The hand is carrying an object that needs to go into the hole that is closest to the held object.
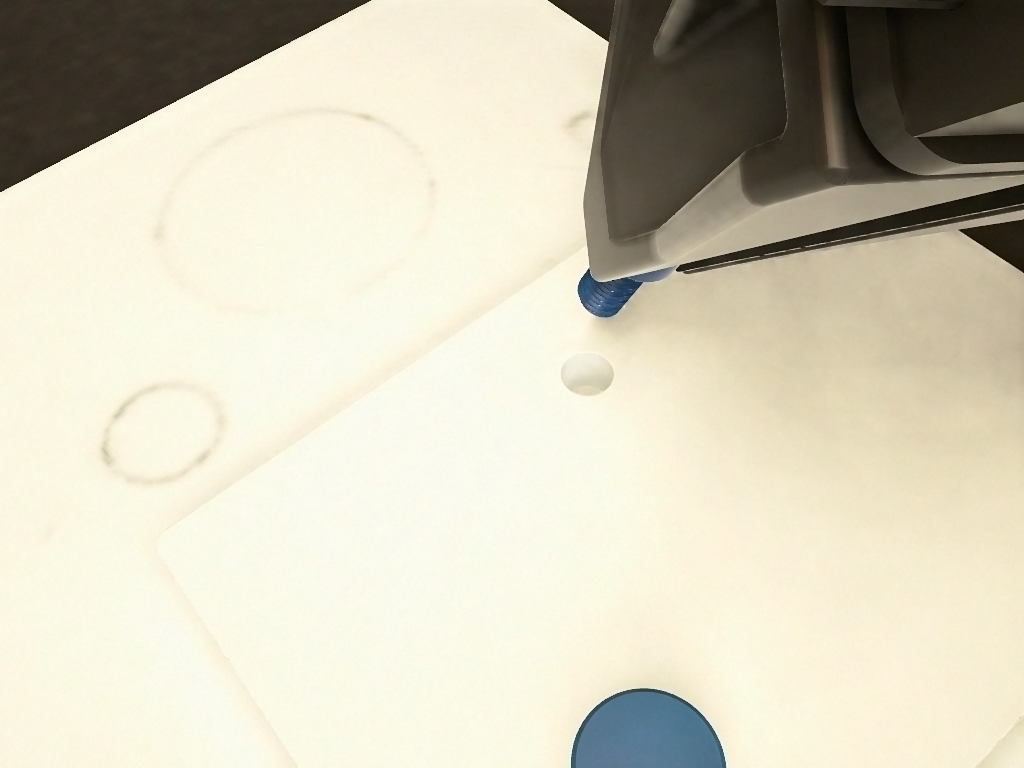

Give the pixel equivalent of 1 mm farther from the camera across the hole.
4.7
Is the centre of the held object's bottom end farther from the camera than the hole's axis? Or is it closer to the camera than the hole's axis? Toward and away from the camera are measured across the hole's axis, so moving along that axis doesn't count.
Farther
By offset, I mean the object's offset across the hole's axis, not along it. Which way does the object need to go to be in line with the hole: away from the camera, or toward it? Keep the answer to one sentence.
It needs to go toward the camera.
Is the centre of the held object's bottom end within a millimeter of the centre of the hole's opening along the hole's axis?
No
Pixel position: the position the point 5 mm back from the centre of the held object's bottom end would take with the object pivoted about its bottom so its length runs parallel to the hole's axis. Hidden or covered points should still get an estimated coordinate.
(600, 275)
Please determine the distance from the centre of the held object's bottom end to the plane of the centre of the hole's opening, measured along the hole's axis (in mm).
18 mm
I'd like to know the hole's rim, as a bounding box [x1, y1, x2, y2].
[561, 351, 613, 395]
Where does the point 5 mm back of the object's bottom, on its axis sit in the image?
(610, 281)
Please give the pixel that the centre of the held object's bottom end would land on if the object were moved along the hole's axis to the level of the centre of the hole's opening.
(597, 358)
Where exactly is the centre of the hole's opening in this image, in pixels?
(587, 373)
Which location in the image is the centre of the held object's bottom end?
(599, 295)
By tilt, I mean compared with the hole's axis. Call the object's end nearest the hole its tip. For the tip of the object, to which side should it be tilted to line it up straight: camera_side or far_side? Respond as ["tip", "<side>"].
["tip", "camera_side"]
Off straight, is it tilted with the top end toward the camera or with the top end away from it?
Top toward
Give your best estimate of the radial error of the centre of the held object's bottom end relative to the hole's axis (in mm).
4 mm
